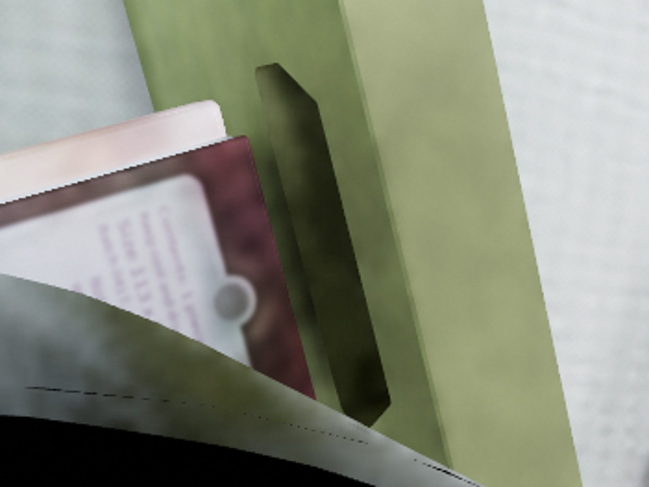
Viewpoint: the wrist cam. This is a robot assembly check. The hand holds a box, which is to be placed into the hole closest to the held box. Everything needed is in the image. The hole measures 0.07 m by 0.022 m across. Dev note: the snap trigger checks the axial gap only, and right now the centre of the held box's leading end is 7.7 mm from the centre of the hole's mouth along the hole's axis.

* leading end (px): (263, 274)
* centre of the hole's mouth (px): (325, 252)
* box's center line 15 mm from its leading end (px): (193, 299)
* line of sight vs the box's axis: 68.4°
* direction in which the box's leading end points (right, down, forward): [0.87, -0.31, 0.38]
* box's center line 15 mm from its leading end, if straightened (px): (192, 300)
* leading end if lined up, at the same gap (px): (288, 266)
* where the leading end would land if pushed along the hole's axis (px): (298, 261)

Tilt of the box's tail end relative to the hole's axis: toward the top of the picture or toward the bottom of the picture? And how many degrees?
0.3° up

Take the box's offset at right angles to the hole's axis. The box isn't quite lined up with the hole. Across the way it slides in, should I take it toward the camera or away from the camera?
toward

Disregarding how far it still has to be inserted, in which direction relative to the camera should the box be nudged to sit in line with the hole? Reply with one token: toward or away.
toward
